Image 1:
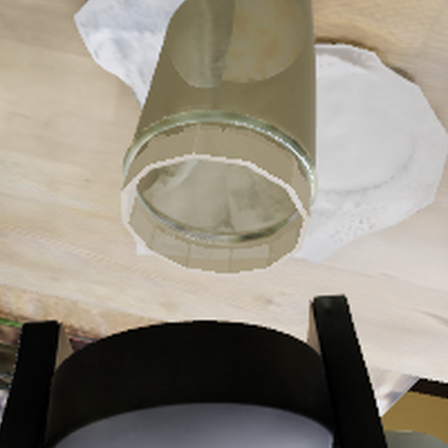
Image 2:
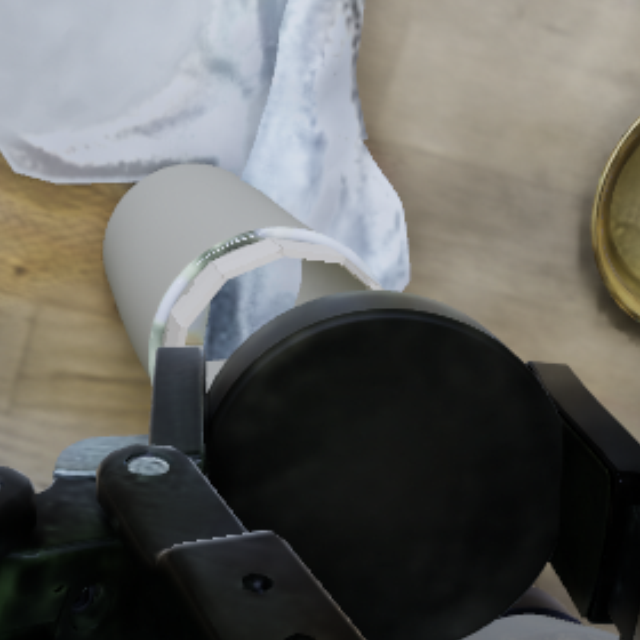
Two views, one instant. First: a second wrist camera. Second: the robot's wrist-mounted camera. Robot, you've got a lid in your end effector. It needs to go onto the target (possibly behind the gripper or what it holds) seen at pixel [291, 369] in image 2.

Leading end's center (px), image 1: x=189, y=383
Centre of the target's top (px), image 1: x=212, y=221
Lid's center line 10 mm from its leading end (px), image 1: x=191, y=439
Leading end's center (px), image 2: x=366, y=456
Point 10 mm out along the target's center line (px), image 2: x=308, y=387
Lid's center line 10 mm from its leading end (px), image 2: x=379, y=482
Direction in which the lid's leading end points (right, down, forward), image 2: [0.01, -0.21, 0.98]
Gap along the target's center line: 39.3 mm
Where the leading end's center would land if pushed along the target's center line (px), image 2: x=288, y=371
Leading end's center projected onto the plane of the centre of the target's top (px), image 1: x=214, y=220
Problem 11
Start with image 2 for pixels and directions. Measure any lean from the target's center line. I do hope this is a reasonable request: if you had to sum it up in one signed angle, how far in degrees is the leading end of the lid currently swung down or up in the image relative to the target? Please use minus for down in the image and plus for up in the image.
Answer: -3°
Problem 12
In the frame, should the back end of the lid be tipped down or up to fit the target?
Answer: down
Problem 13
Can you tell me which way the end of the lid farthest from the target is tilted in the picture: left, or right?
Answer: Left
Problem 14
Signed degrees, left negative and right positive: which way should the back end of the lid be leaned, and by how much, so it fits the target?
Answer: +10°
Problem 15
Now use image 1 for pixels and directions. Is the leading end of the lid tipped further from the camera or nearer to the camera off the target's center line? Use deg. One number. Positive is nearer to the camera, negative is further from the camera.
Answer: +1
